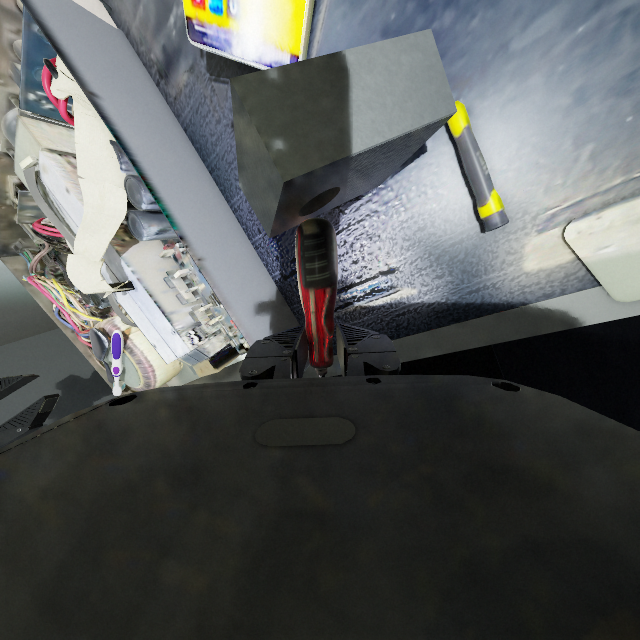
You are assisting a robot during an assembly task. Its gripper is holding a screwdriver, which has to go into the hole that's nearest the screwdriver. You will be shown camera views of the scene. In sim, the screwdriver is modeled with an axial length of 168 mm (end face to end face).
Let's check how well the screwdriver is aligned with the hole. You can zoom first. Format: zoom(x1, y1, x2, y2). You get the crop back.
zoom(200, 150, 430, 380)
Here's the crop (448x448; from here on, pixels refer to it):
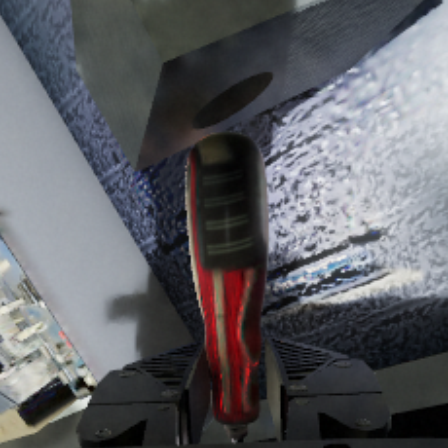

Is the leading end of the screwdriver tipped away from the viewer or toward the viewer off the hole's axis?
Away

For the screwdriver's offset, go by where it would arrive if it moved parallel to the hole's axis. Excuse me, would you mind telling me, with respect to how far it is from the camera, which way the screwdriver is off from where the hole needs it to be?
Too far from the camera

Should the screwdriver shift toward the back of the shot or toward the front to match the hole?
Toward the front

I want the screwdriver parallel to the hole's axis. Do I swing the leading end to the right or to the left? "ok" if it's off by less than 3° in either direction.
Left

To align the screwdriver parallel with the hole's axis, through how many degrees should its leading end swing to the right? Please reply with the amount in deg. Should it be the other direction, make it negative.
-26
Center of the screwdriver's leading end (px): [224, 133]
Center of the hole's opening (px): [231, 102]
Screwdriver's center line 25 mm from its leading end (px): [227, 202]
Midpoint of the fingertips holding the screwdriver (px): [237, 369]
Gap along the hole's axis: 5.6 mm
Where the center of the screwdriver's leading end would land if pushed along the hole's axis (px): [217, 118]
